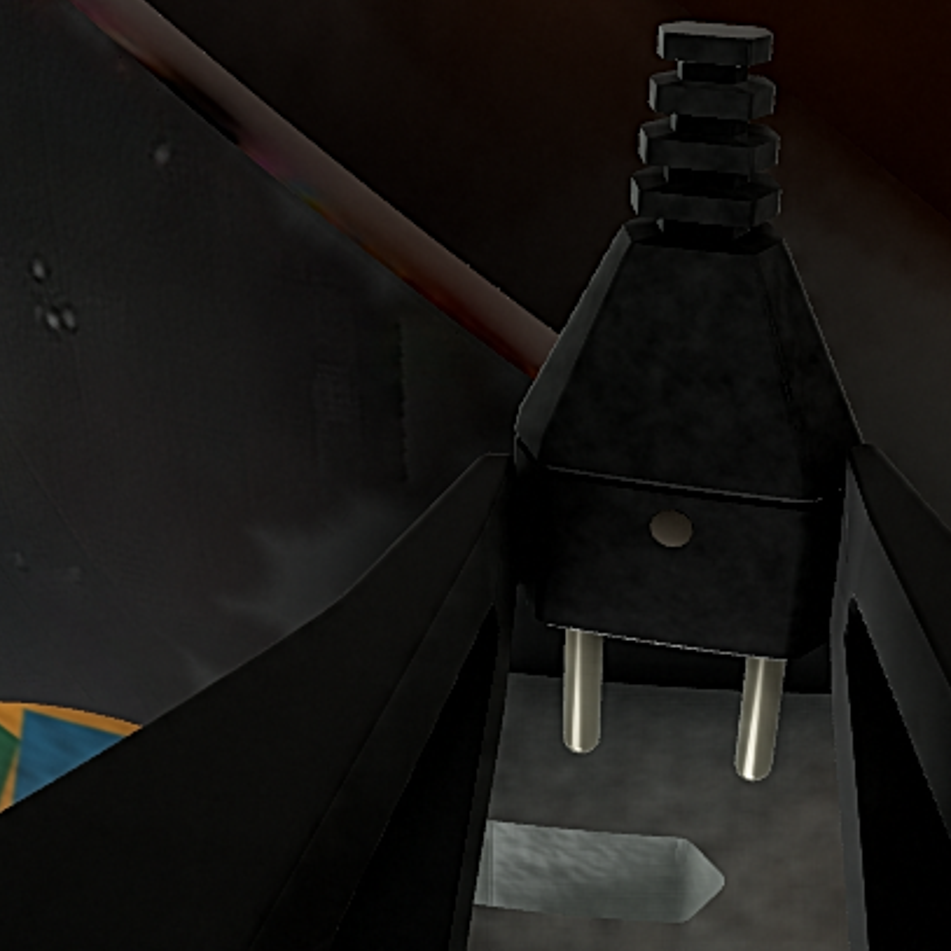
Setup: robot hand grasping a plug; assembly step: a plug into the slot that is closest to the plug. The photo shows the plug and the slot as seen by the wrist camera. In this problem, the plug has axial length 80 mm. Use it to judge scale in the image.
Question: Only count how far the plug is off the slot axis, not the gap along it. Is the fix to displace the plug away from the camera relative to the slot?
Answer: Yes
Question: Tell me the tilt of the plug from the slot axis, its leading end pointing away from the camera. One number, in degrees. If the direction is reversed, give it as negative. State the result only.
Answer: 0
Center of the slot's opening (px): [579, 871]
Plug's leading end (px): [665, 763]
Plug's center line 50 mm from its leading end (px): [694, 355]
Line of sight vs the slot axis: 43°
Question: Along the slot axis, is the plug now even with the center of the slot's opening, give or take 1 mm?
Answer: No
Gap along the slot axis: 22.1 mm
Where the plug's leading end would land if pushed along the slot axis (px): [653, 891]
